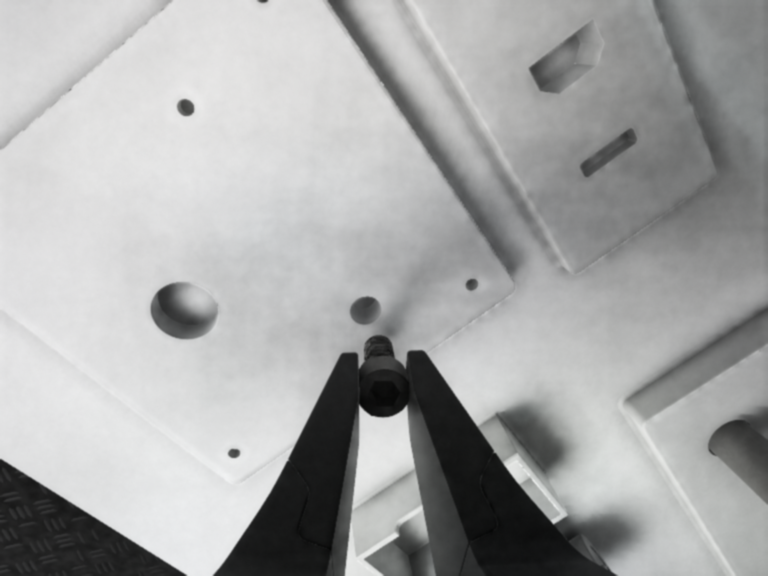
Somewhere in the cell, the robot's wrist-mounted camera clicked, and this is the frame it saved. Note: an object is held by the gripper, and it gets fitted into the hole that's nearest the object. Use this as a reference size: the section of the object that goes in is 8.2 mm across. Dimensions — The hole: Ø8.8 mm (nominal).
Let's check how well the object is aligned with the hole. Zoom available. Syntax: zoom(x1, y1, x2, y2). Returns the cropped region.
zoom(290, 280, 450, 440)
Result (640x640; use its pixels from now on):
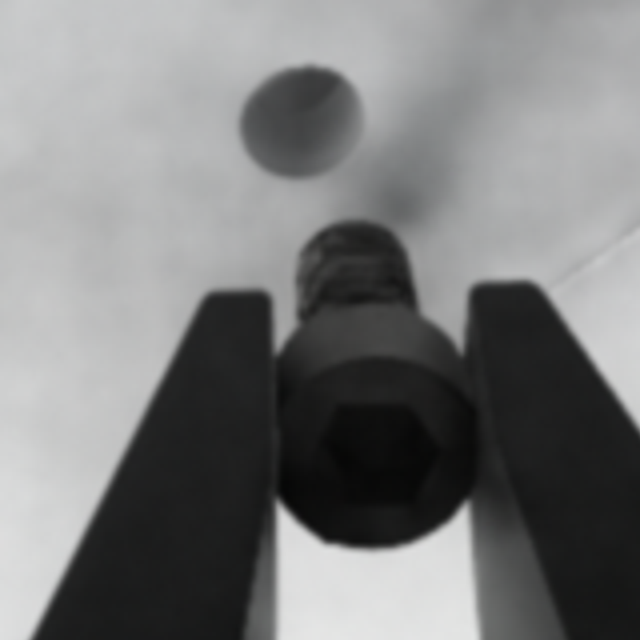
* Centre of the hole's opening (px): [304, 123]
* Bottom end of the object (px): [352, 270]
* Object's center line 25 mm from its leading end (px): [372, 430]
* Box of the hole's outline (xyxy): [243, 67, 365, 177]
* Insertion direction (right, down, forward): [-0.16, -0.42, 0.89]
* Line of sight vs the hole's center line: 28°
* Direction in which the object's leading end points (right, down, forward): [-0.06, -0.27, 0.96]
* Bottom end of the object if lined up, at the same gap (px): [315, 160]
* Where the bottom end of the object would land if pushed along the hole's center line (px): [340, 231]
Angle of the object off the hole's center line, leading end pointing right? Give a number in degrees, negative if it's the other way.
4
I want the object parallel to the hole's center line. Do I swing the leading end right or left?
Left
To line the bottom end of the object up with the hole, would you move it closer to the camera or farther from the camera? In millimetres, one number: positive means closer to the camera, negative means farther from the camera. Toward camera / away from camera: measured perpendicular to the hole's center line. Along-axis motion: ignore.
9.5
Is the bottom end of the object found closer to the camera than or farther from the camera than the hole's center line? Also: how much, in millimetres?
Farther, 9.5 mm
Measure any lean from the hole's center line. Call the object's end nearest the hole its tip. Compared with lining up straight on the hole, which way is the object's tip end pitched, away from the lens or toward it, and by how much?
Away from the lens, 10°
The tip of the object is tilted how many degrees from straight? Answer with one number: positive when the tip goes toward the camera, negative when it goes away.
-10°
